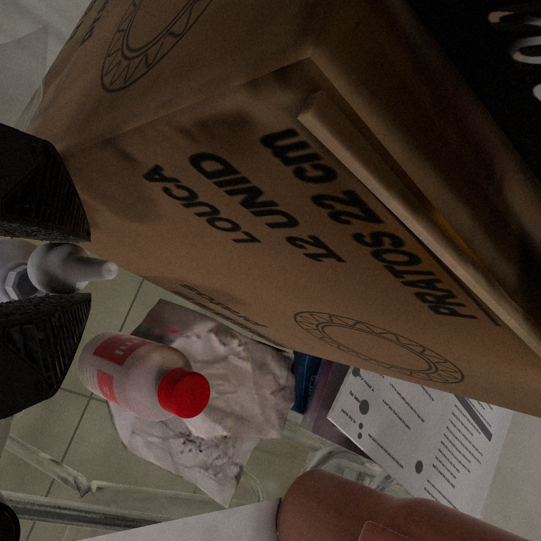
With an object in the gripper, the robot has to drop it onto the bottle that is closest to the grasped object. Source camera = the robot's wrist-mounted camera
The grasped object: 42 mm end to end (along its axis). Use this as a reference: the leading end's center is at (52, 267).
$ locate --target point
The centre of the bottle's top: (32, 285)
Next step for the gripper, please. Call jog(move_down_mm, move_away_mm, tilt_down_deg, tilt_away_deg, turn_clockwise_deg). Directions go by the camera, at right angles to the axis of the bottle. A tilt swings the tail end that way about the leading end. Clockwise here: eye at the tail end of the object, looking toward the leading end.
jog(7.3, -4.4, 1, -7, 0)
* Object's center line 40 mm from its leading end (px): (107, 269)
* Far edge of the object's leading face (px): (76, 271)
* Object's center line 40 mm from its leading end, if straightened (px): (92, 270)
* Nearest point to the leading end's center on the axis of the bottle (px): (37, 285)
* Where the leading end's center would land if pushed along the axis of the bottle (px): (47, 267)
